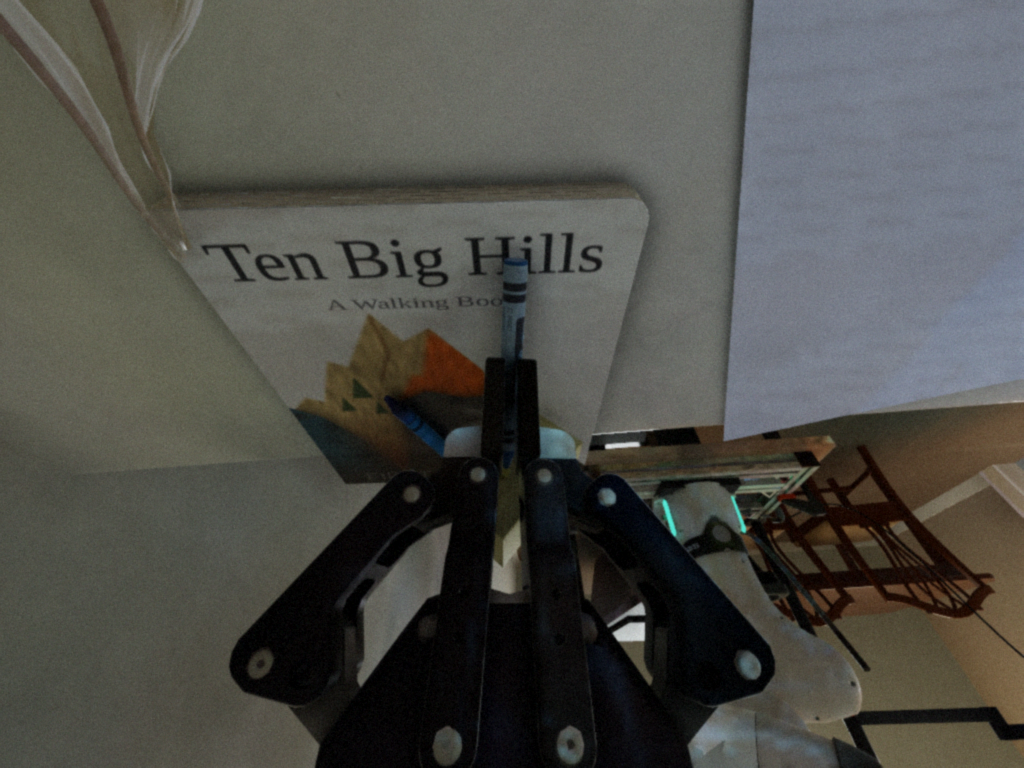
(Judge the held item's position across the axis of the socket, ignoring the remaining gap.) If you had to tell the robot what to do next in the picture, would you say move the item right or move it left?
I'd say move it left.
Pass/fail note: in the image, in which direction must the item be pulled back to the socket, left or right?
Left
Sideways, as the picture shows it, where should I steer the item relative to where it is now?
Further left
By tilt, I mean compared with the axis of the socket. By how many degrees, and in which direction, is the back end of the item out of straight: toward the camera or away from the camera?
19°, away from the camera
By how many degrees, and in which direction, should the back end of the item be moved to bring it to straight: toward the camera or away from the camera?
19°, toward the camera
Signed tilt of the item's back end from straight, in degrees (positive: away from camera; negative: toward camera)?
+19°
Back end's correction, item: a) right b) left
b
